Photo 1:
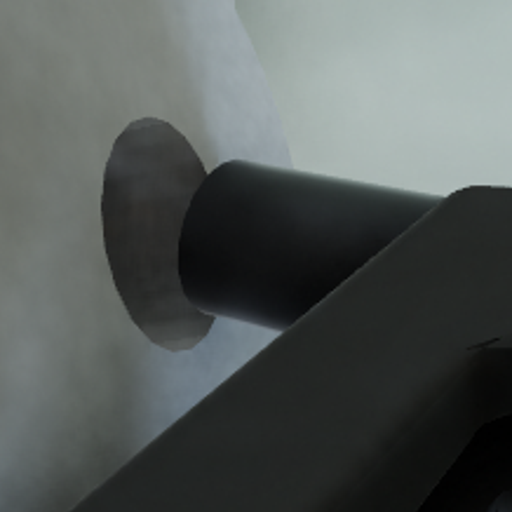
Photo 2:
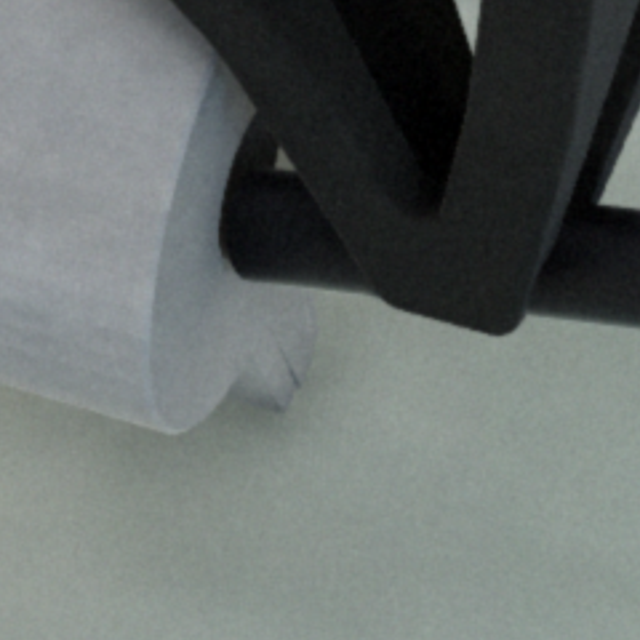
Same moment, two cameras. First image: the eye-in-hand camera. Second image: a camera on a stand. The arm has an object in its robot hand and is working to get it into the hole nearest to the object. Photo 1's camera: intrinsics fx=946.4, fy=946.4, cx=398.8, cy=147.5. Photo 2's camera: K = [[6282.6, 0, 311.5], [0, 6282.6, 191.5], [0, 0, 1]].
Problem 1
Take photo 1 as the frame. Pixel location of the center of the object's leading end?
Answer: (227, 236)

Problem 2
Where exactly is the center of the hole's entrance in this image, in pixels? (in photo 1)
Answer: (170, 232)

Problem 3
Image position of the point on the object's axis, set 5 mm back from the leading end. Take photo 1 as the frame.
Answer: (286, 249)

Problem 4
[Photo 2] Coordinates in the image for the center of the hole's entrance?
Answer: (249, 180)

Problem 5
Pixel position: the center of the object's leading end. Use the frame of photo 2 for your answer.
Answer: (258, 224)

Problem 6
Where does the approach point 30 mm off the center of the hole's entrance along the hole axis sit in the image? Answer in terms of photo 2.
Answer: (537, 263)

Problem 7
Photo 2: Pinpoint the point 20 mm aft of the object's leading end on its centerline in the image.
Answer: (430, 245)

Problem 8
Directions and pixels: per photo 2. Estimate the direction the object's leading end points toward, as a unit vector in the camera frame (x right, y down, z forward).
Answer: [-0.83, -0.09, 0.55]

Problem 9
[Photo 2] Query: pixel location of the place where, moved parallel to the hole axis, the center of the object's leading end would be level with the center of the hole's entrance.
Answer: (236, 218)

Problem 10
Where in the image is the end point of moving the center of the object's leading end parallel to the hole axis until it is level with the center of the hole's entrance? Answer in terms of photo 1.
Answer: (198, 241)

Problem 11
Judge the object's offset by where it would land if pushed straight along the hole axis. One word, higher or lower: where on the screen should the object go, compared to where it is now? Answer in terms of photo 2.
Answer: higher

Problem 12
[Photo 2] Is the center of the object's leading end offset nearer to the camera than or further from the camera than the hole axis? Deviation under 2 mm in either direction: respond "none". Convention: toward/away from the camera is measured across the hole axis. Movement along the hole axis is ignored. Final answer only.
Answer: none

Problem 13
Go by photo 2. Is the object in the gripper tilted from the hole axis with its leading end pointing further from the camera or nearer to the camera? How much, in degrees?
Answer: 20° further

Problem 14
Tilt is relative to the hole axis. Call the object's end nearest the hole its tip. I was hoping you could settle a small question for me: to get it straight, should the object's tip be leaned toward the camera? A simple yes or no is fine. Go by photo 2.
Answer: Yes

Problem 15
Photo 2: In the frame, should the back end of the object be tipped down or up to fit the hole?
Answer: down

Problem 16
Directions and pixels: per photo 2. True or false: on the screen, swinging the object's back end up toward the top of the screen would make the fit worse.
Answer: True
